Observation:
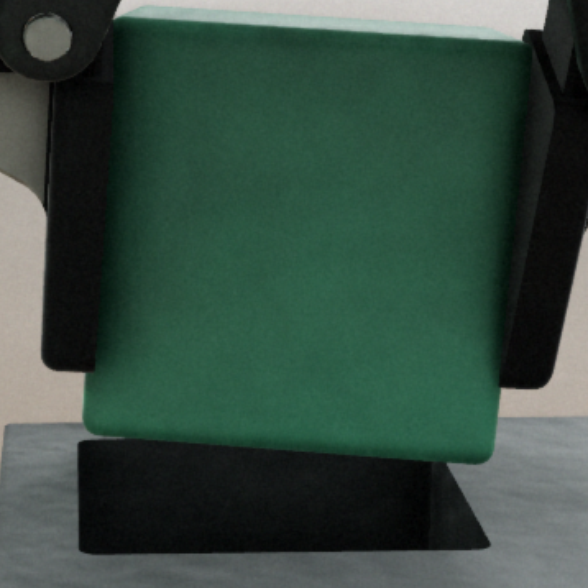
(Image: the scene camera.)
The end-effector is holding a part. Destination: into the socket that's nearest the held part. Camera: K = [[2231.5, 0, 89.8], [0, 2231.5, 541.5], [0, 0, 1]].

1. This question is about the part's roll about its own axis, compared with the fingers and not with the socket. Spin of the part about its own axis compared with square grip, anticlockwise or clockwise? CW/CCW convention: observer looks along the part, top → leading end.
Clockwise

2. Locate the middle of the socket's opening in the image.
(269, 490)

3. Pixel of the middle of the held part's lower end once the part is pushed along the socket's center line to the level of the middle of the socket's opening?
(284, 489)

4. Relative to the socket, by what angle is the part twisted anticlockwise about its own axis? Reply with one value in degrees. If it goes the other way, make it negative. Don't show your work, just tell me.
-5

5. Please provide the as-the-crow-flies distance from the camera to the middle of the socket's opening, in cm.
29.6 cm

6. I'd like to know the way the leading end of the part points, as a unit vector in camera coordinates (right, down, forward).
[-0.06, 0.96, 0.26]

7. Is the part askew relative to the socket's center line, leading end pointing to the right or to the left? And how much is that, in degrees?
4° left

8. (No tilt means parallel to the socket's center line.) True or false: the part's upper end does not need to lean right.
true

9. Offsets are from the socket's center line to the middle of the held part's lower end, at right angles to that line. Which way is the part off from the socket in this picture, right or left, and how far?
Right, 2 mm

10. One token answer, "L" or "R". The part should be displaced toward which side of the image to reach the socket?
L

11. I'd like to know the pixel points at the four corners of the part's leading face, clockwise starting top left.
(111, 363), (461, 389), (493, 469), (80, 437)

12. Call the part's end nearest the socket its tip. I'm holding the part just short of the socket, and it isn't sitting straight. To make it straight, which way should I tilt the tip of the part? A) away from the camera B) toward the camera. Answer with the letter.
A

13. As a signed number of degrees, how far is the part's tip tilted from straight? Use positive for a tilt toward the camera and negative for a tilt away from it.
+4°

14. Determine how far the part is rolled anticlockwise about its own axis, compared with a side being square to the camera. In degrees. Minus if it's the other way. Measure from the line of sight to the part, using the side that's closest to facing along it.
1

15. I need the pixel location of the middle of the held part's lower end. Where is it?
(285, 412)

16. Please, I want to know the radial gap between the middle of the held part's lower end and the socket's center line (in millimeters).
2
